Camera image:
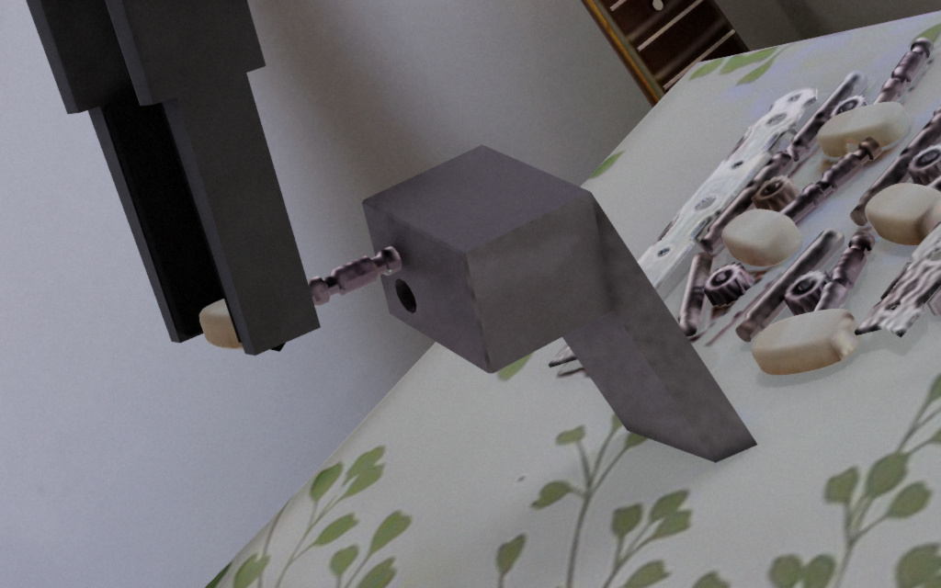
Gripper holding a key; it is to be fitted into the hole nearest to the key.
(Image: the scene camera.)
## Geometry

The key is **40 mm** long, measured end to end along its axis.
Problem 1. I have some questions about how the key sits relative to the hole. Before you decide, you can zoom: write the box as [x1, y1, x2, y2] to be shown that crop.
[250, 180, 440, 370]
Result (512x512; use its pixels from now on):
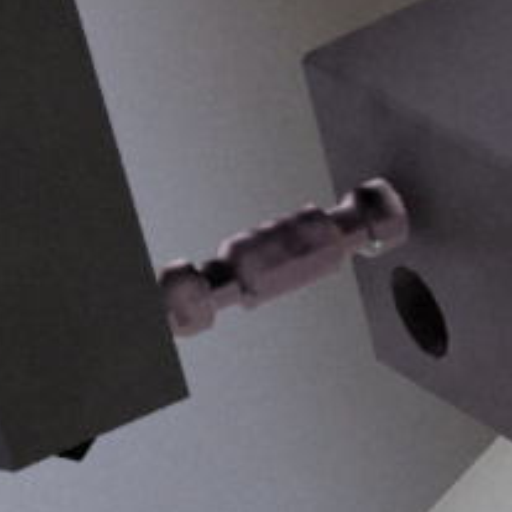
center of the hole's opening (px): (419, 312)
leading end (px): (389, 211)
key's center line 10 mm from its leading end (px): (270, 262)
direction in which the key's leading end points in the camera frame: [0.80, -0.36, 0.47]
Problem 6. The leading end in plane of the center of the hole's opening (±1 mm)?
yes
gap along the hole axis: 0.6 mm
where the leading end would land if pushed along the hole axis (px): (395, 208)
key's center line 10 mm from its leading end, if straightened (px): (269, 269)
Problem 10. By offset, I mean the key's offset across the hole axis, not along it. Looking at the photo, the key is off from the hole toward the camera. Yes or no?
Yes
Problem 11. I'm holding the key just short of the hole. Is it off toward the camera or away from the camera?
It's off toward the camera.
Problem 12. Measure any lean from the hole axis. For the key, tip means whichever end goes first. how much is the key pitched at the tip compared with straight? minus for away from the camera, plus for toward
-4°
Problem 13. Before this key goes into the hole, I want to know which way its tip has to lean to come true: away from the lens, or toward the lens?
Toward the lens
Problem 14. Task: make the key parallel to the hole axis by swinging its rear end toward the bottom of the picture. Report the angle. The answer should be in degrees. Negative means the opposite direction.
2
